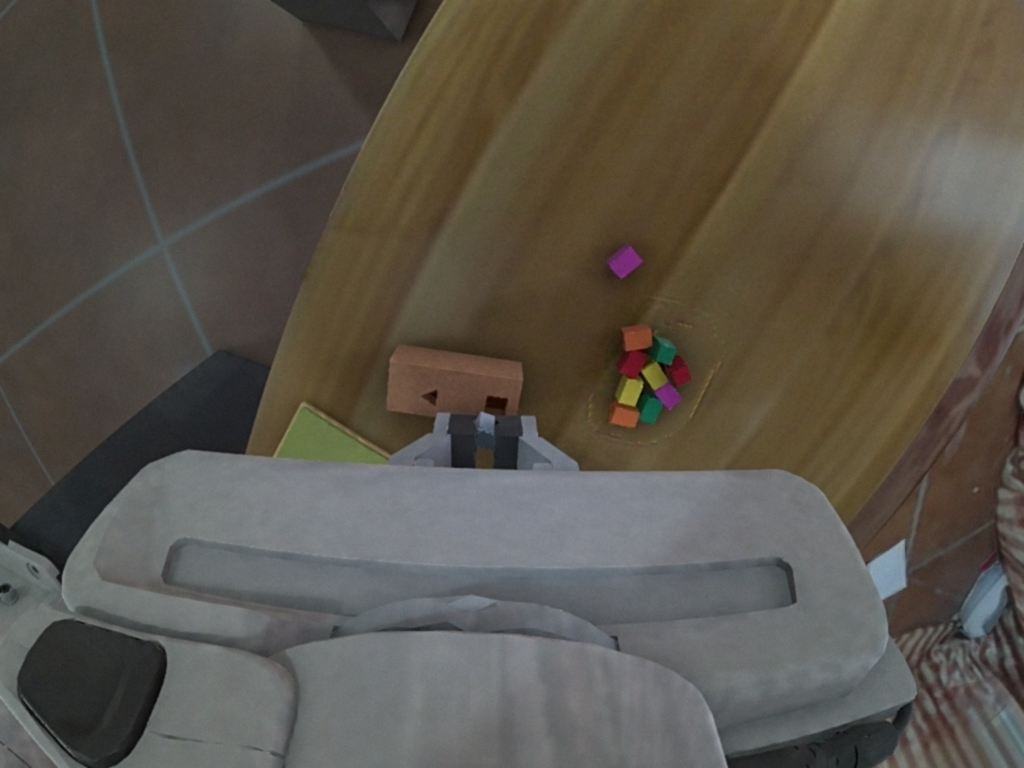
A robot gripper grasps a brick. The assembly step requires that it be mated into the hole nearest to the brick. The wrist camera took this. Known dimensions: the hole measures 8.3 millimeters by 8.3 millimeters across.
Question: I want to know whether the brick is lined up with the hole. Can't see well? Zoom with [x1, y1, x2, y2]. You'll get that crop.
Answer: [420, 350, 520, 450]
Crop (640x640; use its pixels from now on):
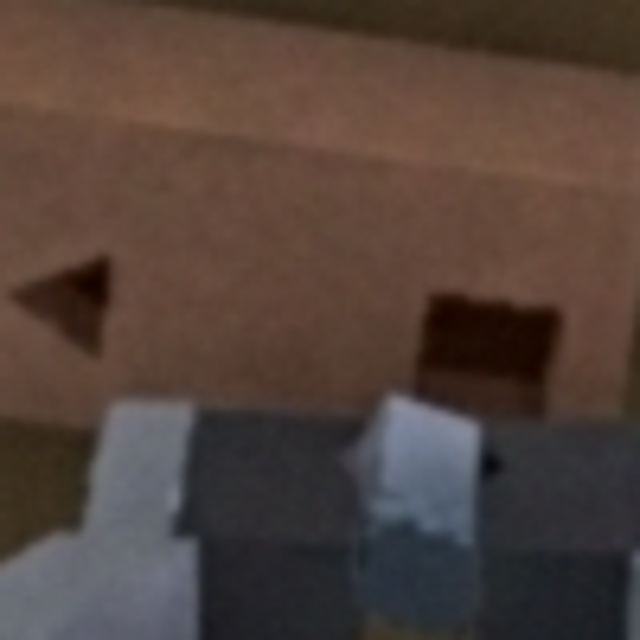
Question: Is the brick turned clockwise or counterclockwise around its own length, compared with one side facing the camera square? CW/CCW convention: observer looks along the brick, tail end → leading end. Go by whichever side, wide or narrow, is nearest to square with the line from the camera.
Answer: Clockwise
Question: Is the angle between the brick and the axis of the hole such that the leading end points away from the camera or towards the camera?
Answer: Towards
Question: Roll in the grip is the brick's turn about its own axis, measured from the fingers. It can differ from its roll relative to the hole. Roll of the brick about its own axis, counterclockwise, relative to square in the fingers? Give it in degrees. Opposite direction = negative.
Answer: -19.5
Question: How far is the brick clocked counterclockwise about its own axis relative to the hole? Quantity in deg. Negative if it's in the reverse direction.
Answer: -12.6
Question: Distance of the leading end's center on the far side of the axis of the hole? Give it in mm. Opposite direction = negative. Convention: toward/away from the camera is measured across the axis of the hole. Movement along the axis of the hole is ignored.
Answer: 3
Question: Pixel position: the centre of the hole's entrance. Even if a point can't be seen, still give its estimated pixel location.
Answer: (487, 363)
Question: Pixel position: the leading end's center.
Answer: (426, 461)
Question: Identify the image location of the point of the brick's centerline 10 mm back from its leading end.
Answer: (420, 566)
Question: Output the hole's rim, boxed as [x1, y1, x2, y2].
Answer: [408, 292, 566, 434]
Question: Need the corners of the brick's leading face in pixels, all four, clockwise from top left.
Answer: (387, 391), (511, 431), (463, 529), (342, 490)
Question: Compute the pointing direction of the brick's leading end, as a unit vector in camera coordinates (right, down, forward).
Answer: [-0.01, -0.53, 0.85]
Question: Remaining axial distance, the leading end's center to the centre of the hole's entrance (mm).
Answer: 7 mm
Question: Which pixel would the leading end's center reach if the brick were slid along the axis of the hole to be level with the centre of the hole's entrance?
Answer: (429, 406)
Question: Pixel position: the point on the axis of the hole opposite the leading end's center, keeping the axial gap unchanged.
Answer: (485, 417)
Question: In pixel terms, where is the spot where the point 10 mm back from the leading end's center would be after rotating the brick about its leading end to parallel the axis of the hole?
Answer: (421, 544)
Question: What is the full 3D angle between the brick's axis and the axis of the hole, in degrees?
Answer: 8.4°
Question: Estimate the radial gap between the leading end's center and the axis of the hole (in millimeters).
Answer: 5 mm
